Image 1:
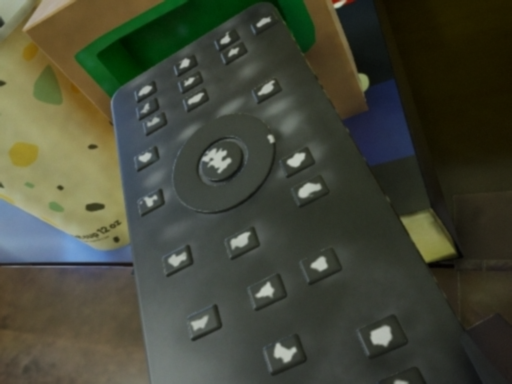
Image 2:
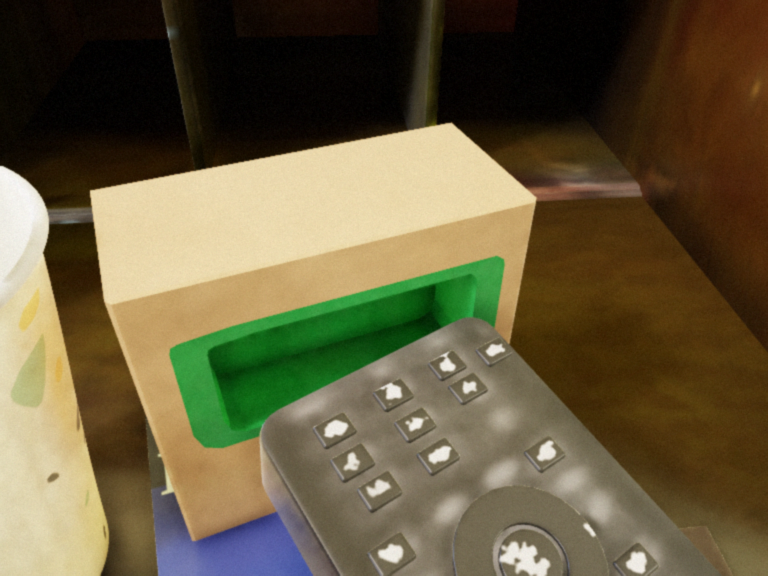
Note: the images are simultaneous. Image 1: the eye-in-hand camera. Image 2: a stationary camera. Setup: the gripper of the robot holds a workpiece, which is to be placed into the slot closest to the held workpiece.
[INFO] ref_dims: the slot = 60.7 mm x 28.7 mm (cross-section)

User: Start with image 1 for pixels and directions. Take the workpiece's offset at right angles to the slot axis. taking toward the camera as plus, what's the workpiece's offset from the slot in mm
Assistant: -2.9 mm

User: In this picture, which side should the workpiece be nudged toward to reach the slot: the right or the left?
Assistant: It should be nudged toward the left.

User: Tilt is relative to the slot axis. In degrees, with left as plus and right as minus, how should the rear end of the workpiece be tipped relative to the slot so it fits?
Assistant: +16.3°

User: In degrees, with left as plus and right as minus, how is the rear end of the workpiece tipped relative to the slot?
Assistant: -16.3°
